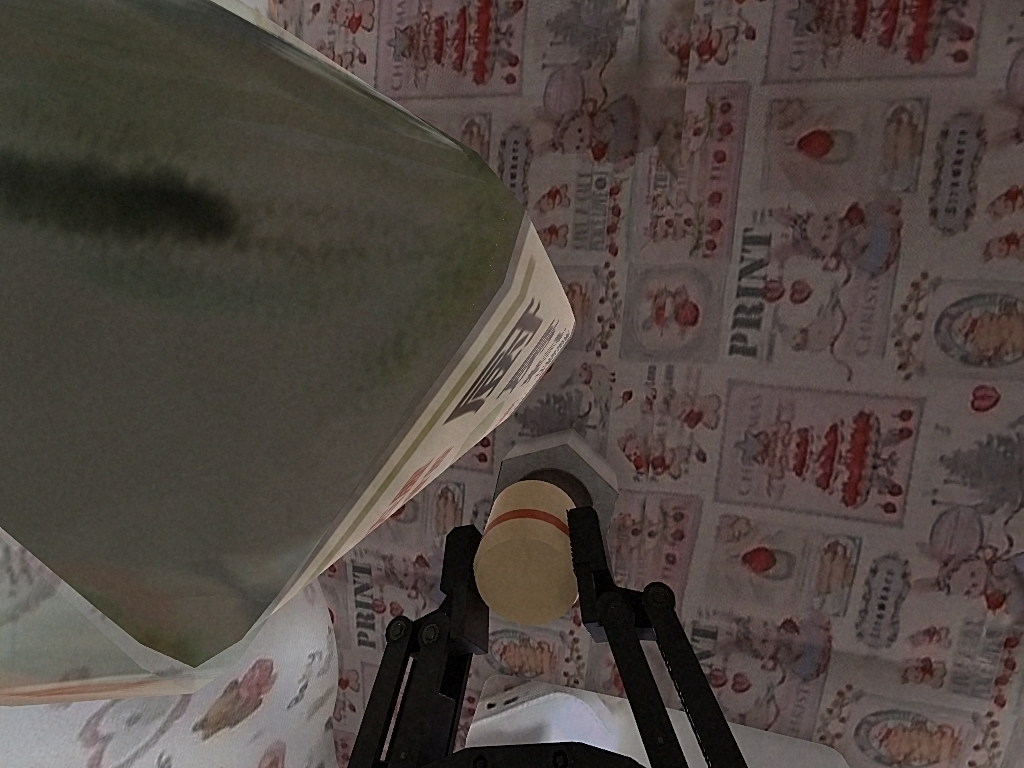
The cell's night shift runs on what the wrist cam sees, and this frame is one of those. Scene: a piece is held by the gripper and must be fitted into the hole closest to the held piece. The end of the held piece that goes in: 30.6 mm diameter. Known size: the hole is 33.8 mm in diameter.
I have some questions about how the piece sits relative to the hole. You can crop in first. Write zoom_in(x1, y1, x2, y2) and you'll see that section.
zoom_in(430, 370, 670, 610)
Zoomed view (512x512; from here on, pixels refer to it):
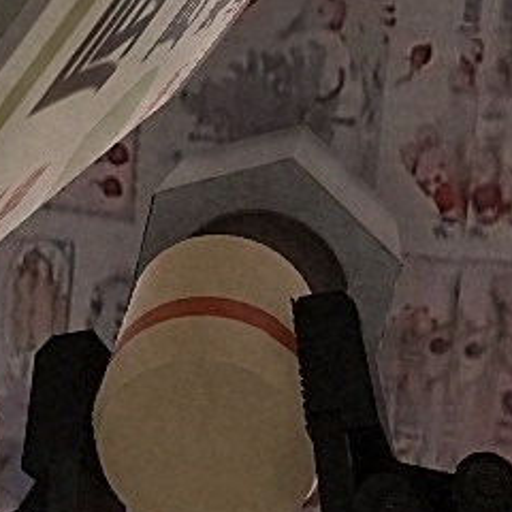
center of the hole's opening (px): (257, 297)
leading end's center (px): (223, 319)
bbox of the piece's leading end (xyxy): [131, 234, 317, 399]
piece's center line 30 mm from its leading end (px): (204, 448)
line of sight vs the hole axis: 21°
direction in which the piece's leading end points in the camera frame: [0.13, -0.25, 0.96]
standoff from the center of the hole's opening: 24 mm
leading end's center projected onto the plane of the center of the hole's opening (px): (241, 270)
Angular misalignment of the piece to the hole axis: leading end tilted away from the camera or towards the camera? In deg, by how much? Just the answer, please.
towards, 9°
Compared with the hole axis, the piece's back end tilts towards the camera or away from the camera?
away
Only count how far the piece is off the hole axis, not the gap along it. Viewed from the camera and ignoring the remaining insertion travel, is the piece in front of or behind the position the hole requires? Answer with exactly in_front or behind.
in_front
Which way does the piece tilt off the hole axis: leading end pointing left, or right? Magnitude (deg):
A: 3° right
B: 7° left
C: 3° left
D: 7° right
B
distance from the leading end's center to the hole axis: 6 mm
